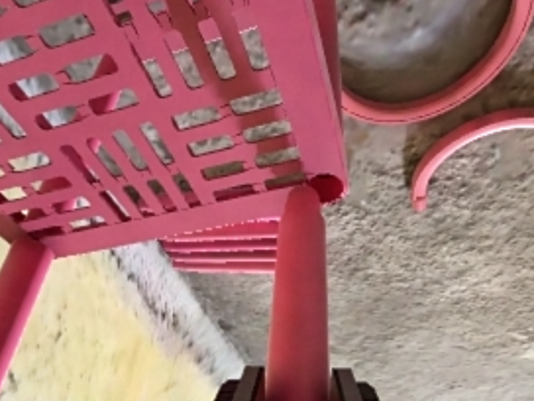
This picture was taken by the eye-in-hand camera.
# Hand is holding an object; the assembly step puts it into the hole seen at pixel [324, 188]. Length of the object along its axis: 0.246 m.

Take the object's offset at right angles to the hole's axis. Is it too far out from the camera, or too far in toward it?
Too far out from the camera, 3 mm.

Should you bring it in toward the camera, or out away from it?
In toward the camera

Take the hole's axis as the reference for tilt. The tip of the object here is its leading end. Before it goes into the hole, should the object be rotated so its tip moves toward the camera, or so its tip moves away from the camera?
It should be rotated so its tip moves toward the camera.

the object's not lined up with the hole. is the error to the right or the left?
to the left

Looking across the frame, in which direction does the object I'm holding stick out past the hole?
To the left.
